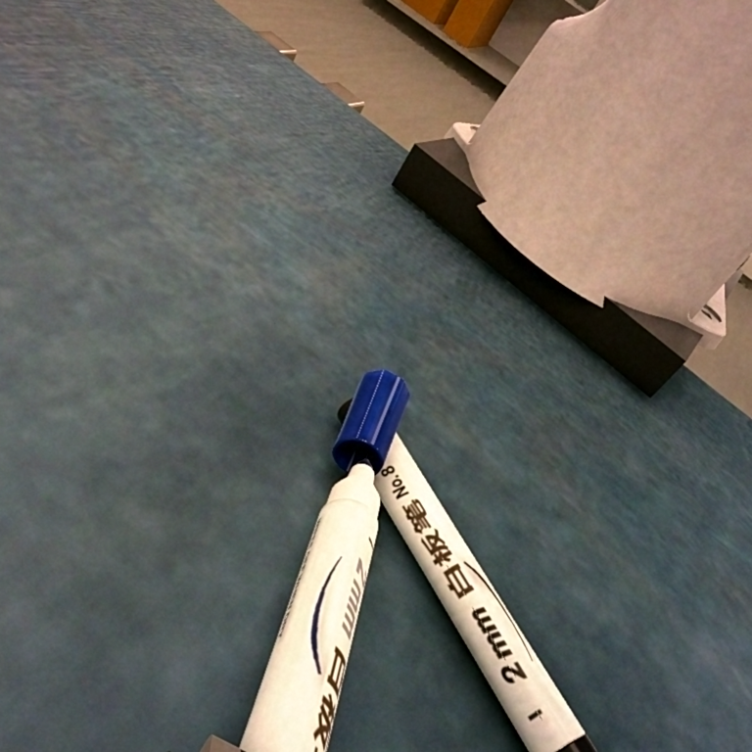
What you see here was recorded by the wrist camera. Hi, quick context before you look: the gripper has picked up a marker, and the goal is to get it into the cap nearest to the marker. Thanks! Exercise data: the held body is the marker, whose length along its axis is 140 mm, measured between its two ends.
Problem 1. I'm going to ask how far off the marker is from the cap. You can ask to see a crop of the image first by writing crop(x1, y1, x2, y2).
crop(280, 400, 430, 550)
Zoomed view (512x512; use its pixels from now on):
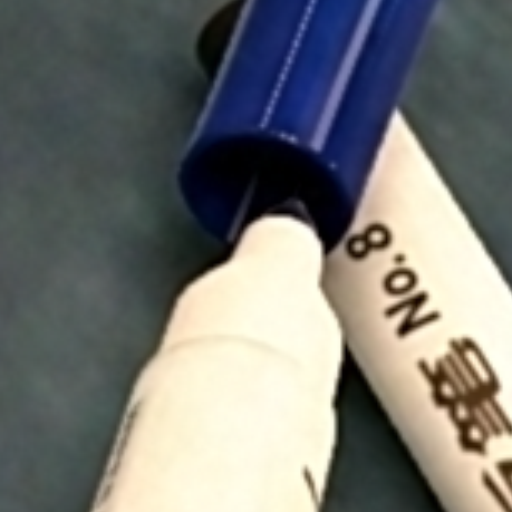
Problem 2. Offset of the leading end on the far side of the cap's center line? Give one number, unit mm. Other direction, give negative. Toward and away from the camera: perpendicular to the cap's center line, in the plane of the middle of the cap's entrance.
-2.9
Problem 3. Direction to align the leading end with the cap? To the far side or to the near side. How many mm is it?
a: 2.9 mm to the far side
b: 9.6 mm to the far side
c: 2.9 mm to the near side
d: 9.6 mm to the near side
a
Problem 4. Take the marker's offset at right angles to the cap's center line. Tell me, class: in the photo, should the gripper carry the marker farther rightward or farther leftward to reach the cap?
It should carry it farther leftward.
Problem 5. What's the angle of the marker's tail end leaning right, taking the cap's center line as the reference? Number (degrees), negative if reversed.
2.7
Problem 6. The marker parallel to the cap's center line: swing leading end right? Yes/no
Yes
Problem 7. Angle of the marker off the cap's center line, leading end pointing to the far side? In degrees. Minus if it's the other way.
11.5
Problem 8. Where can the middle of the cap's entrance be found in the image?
[265, 198]
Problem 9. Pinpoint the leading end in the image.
[293, 207]
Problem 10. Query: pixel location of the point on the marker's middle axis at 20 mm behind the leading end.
[249, 362]
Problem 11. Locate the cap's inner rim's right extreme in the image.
[340, 227]
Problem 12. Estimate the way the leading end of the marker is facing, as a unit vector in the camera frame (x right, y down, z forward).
[0.15, -0.47, 0.87]
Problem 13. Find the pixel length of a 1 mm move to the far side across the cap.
8.5
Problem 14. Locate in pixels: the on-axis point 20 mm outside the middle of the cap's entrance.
[193, 381]
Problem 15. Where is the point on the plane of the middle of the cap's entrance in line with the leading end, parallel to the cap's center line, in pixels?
[301, 186]
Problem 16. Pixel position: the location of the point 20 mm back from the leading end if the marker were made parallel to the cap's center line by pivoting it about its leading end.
[222, 394]
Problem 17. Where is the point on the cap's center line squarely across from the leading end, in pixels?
[256, 220]
